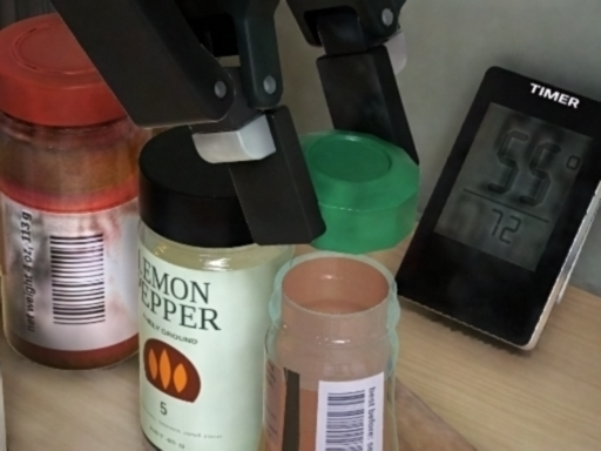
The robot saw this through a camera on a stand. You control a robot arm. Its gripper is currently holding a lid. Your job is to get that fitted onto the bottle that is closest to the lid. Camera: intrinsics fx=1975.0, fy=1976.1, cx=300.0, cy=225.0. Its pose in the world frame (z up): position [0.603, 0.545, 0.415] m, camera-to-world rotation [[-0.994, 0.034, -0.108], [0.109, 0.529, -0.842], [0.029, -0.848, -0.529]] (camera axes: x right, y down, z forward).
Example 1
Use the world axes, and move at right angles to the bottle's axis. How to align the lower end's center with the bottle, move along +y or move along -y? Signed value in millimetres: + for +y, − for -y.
-2.3

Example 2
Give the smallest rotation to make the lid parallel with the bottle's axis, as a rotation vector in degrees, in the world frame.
[3, 4, 0]

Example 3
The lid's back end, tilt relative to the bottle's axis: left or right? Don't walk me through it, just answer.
Right

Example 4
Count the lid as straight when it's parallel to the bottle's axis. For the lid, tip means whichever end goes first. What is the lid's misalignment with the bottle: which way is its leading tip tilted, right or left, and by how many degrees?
Left, 4.9 degrees

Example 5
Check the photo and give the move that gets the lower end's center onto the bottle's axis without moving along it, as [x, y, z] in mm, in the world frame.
[0.6, -2.3, 0.0]

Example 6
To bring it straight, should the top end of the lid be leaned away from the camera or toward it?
Lean it 2.3 degrees away from the camera.

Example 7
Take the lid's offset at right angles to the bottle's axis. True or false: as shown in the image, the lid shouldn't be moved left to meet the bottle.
False

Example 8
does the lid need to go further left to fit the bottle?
yes

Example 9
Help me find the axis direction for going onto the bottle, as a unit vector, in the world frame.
[0.00, 0.00, -1.00]

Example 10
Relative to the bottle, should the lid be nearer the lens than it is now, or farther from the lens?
Farther

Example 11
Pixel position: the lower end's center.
(342, 211)

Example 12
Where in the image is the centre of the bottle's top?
(335, 283)

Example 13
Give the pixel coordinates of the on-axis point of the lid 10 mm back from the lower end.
(346, 181)

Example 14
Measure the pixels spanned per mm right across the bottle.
3.5

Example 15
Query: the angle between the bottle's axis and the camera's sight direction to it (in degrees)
56.4

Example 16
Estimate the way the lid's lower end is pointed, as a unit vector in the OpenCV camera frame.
[-0.11, 0.82, 0.56]

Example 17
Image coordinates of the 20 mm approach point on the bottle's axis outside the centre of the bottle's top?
(338, 223)

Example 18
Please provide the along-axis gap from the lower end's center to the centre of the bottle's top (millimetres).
25.2

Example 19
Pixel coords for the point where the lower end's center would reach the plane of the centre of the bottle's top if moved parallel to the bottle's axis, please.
(338, 287)
